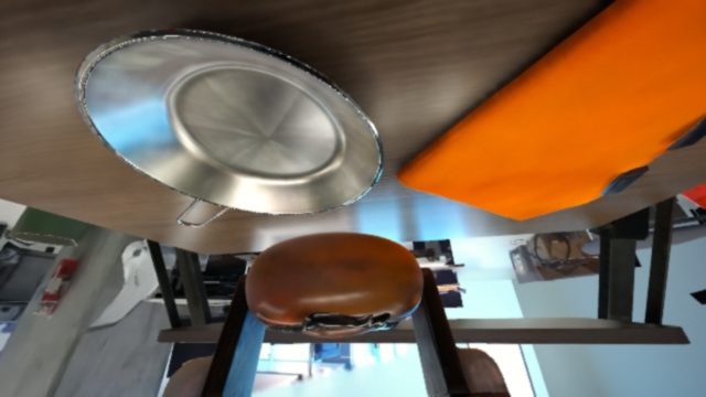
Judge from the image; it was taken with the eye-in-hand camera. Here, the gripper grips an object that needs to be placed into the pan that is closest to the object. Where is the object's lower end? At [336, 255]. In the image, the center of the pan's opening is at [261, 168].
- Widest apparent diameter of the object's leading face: 135 px
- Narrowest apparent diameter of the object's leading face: 43 px
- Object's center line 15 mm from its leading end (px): [336, 293]
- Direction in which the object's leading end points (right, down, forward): [-0.04, -0.85, 0.53]
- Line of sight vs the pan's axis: 57.9°
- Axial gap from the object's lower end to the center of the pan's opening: 50.7 mm
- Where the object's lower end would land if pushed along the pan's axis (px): [338, 158]
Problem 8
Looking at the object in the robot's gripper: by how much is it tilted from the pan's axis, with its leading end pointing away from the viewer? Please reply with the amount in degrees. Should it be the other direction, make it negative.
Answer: 5.4
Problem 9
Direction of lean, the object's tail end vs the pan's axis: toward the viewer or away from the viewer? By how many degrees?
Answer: 5.4° toward
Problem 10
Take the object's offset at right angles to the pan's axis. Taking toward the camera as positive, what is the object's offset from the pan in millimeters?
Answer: 20.0 mm
